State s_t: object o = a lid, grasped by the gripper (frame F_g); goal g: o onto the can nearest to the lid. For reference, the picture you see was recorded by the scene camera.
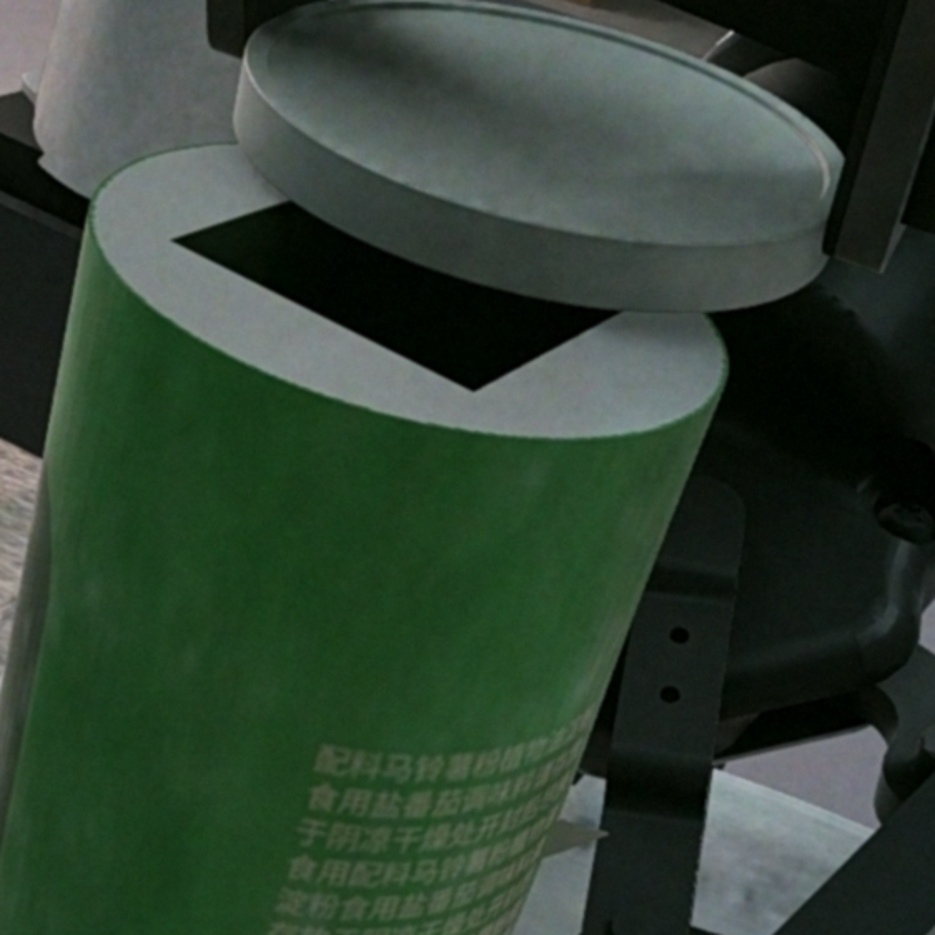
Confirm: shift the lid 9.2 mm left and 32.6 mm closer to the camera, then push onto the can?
Not yet. Tilt the lid's rear end 3° farther from the camera, pivoting on its bottom. Then make that move, and slide it straight on.
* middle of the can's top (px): (411, 269)
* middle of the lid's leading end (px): (529, 169)
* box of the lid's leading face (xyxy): [232, 55, 829, 314]
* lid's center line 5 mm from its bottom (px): (540, 128)
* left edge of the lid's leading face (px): (239, 99)
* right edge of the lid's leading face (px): (829, 241)
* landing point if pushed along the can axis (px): (522, 192)
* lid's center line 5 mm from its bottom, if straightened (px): (542, 128)
